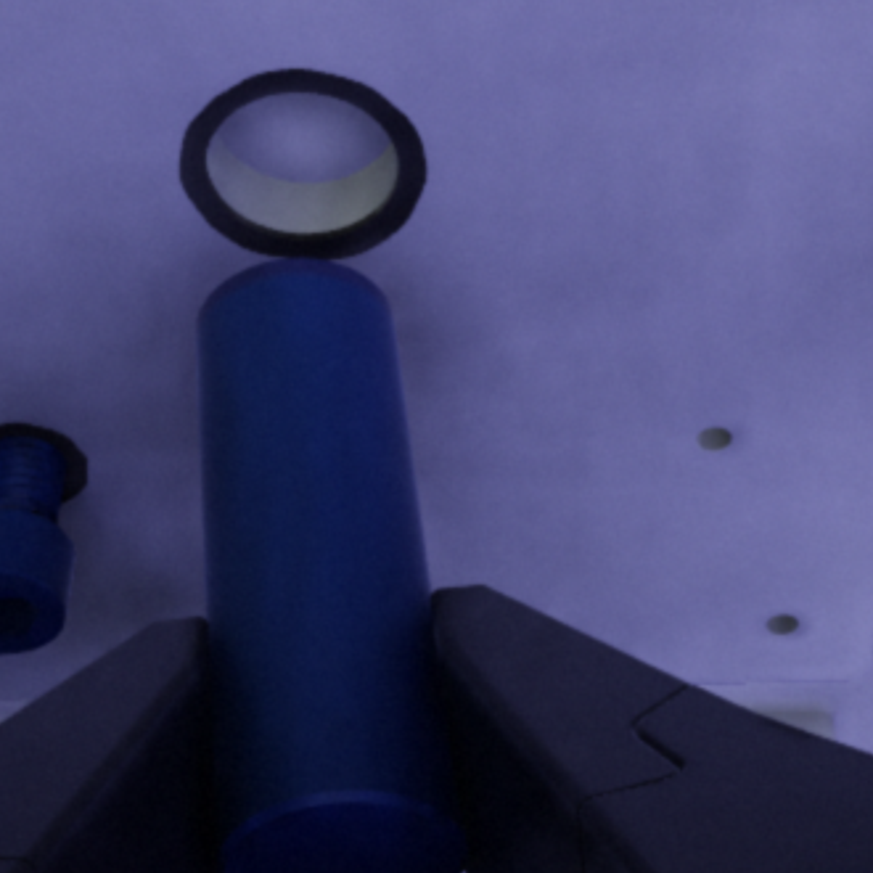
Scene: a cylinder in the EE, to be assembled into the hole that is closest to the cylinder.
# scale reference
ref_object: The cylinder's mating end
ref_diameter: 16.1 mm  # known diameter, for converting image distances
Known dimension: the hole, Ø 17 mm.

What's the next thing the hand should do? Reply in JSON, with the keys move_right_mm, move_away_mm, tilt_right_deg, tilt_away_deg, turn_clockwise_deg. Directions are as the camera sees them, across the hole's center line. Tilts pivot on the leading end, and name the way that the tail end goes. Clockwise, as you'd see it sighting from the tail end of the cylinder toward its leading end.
{"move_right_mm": -0.2, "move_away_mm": 2.2, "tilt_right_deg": -6, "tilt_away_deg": 0, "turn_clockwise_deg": 0}
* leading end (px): (294, 327)
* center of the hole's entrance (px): (301, 168)
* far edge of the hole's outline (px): (297, 240)
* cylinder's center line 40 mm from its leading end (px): (330, 744)
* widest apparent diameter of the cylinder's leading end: 199 px
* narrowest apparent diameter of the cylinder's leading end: 142 px
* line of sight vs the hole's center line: 40 deg
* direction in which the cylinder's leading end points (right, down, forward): [-0.05, -0.66, 0.75]
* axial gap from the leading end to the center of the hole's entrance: 22.5 mm
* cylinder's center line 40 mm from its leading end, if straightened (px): (269, 744)
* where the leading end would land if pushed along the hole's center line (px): (304, 149)
